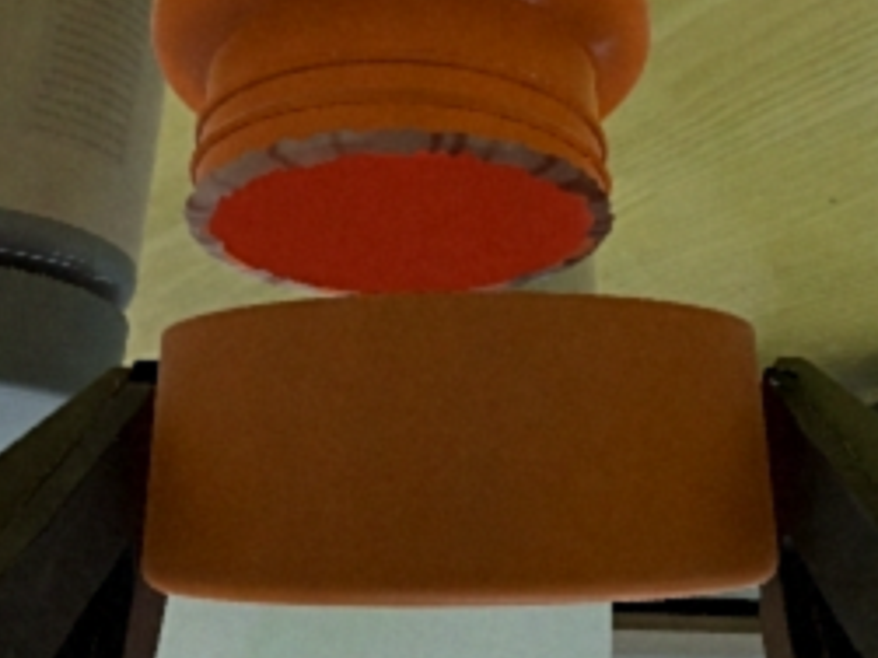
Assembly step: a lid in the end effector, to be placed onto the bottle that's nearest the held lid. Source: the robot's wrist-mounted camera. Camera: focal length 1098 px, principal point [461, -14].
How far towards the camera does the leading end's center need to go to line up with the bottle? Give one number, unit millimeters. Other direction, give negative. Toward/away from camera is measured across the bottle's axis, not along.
-3.0
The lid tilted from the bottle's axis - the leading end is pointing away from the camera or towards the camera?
towards
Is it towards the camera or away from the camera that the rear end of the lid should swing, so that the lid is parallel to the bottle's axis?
towards
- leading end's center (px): [458, 337]
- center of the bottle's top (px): [401, 234]
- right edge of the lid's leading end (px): [744, 335]
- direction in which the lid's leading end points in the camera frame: [-0.01, -0.91, 0.42]
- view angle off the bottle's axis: 68 degrees
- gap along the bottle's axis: 10.7 mm
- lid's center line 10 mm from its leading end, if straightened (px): [460, 460]
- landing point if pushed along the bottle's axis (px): [456, 221]
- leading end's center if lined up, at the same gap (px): [400, 348]
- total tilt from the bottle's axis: 10 degrees
